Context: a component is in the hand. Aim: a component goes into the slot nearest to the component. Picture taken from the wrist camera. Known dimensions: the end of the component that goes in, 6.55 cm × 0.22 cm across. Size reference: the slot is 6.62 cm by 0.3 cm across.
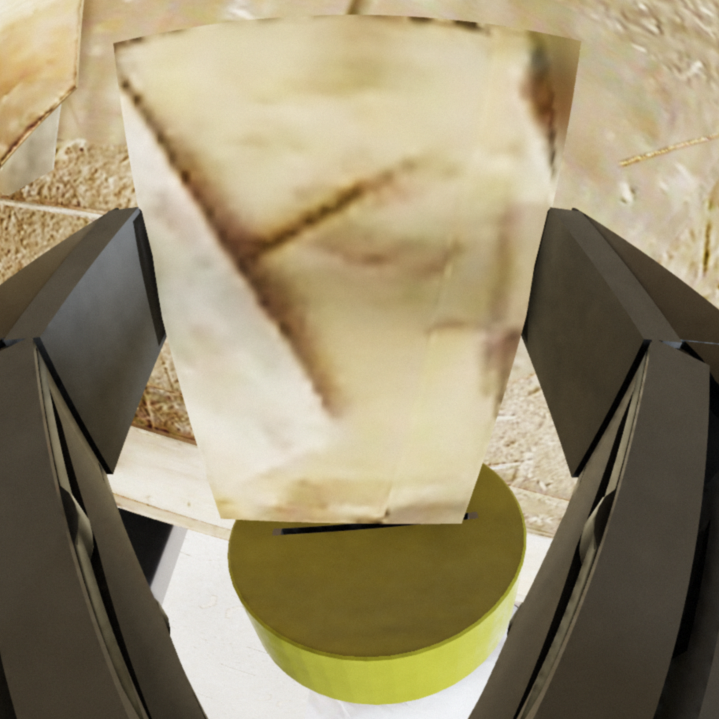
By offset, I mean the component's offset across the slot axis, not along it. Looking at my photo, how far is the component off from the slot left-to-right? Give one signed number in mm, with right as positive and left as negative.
-9 mm
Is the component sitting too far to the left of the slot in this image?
Yes
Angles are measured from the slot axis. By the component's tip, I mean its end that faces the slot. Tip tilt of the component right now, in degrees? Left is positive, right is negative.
+8°
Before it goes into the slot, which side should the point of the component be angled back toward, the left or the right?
It should be angled back toward the right.
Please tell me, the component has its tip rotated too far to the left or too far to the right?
Too far to the left.
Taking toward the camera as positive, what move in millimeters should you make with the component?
-32 mm
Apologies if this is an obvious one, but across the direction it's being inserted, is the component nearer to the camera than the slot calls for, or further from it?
nearer
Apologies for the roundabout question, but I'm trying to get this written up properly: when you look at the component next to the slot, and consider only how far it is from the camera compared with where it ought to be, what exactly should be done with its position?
Move it farther from the camera
